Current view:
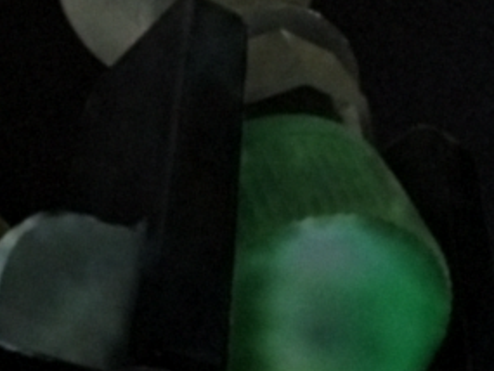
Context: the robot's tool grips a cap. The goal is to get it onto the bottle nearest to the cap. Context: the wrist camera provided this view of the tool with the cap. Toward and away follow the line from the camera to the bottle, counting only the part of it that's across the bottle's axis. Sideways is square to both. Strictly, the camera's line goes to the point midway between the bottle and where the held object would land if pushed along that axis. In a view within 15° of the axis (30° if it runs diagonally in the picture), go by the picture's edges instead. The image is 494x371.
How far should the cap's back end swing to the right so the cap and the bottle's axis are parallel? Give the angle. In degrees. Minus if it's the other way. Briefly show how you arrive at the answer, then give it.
Leading end at (271, 227)
10 mm back along its center line: (299, 293)
If it were straight, that would be at (299, 291)
The difference has a component of 1.2 px to the left
At about 11.0 px/mm, that's 1.2 / 11.0 = 0.1 mm
Its back end leans asin(0.1 / 10) = 1° that way, so its leading end points to the right
=> 1
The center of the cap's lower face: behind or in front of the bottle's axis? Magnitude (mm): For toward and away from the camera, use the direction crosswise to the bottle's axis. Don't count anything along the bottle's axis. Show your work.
Leading end at (271, 227), bottle at (293, 155)
Gap along the axis ≈ 13.6 mm
Pushed straight on, it lands at (240, 157)
Its miss has a component of 22.1 px toward the viewer
Scale that way ≈ 7.31 px/mm
Offset = 22.1 / 7.31 = 3.0 mm
=> In front, 3.0 mm
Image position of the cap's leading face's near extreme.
(222, 130)
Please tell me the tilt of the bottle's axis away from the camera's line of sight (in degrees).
35°
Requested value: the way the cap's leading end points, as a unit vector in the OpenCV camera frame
[-0.24, -0.35, 0.91]
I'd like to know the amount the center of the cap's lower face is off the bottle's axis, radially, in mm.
6.3 mm
